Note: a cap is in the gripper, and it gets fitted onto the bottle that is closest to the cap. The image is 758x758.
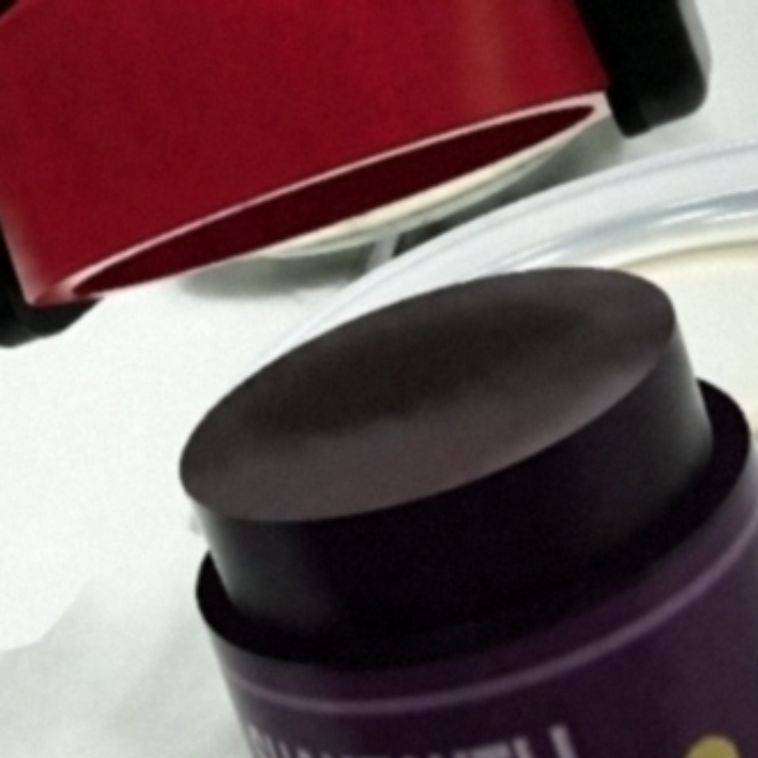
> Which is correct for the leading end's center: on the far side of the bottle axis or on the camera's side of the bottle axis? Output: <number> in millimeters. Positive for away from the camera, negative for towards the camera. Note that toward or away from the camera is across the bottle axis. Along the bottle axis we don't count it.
-2.4
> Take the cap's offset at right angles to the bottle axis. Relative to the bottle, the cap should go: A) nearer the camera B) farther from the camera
B
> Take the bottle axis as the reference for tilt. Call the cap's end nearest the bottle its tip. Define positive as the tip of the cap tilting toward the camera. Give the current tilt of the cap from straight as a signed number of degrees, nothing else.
21.3
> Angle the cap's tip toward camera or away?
away
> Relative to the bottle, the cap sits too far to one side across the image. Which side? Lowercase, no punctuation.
left
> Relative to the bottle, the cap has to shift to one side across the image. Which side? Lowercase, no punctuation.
right
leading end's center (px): (327, 205)
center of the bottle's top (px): (416, 385)
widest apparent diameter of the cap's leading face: 648 px
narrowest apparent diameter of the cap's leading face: 54 px
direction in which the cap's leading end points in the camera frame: [0.32, 0.95, 0.00]
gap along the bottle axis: 17.9 mm
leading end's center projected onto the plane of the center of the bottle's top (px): (400, 403)
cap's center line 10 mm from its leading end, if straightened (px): (283, 87)
